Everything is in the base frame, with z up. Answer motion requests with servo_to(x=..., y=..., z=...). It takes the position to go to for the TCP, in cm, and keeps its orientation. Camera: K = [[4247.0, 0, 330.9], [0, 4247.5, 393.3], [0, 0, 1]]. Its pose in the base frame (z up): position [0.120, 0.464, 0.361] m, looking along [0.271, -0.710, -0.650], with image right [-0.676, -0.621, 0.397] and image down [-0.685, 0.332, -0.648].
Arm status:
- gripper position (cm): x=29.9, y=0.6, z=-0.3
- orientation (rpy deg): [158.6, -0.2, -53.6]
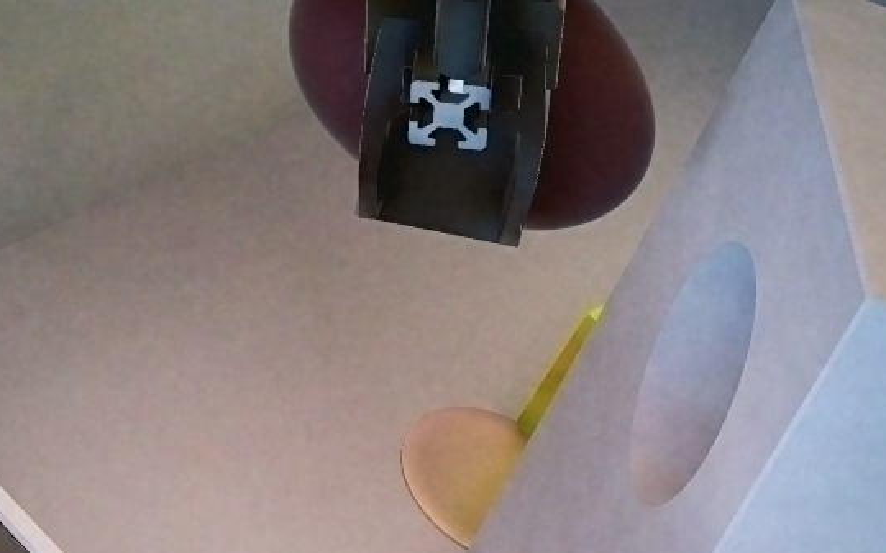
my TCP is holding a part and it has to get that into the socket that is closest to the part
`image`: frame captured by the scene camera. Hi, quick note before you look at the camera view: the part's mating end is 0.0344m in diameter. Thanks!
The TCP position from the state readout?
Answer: x=29.9, y=0.6, z=-0.3
